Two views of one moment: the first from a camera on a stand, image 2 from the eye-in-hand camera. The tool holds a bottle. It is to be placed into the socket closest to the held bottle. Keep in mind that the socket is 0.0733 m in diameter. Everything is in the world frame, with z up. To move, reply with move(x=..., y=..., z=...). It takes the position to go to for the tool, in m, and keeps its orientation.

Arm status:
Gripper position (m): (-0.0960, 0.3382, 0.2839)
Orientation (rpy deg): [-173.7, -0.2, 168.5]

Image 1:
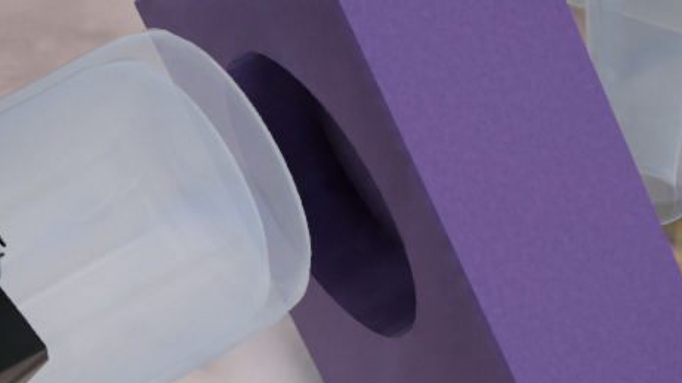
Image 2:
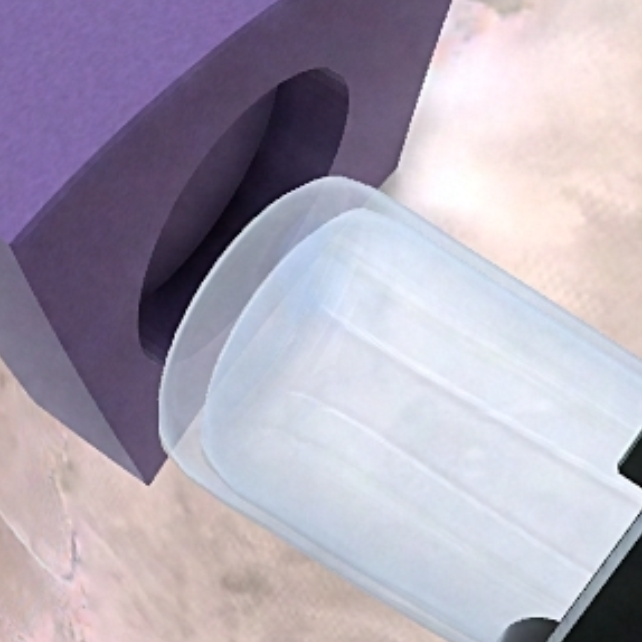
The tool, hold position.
move(x=-0.0960, y=0.3382, z=0.2839)
